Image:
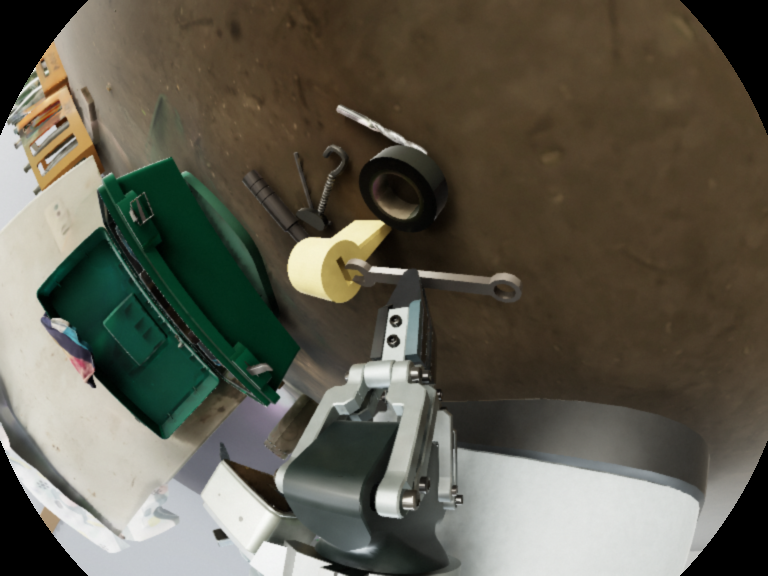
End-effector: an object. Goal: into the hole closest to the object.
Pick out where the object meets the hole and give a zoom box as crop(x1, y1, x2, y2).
crop(310, 210, 460, 360)
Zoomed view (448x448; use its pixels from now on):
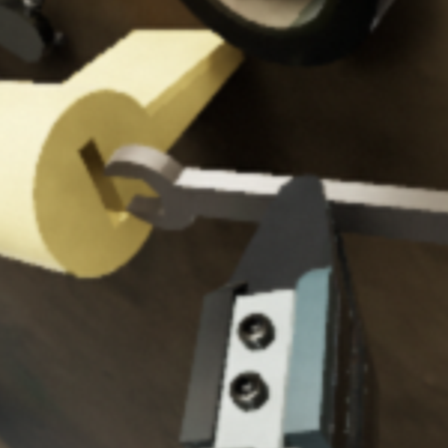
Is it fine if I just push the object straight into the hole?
No. Tilt the object's tail end 3 degrees down in the image, pivoting on its leading end. Twist it 8 degrees clockwise, as seen from its tail end. Shift the object 2 mm away from the camera. Then guide it straight in.
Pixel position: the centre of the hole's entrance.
(103, 183)
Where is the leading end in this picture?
(119, 185)
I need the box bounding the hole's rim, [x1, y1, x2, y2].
[78, 136, 127, 228]
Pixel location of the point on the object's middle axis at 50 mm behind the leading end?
(319, 205)
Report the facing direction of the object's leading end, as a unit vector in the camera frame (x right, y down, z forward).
[-0.82, -0.11, 0.56]
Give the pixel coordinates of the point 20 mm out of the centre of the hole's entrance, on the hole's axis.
(170, 195)
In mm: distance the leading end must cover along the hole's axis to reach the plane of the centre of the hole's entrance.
7 mm
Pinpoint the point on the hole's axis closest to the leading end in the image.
(125, 187)
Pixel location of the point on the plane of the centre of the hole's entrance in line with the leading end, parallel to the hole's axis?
(97, 181)
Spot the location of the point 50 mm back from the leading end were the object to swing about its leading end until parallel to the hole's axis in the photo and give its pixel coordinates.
(315, 219)
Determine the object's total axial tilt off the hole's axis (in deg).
3 degrees
